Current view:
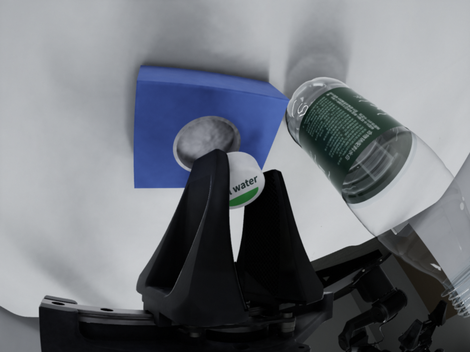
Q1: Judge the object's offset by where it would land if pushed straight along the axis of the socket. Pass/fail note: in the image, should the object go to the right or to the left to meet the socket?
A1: To the left
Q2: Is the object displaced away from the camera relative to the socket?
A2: Yes
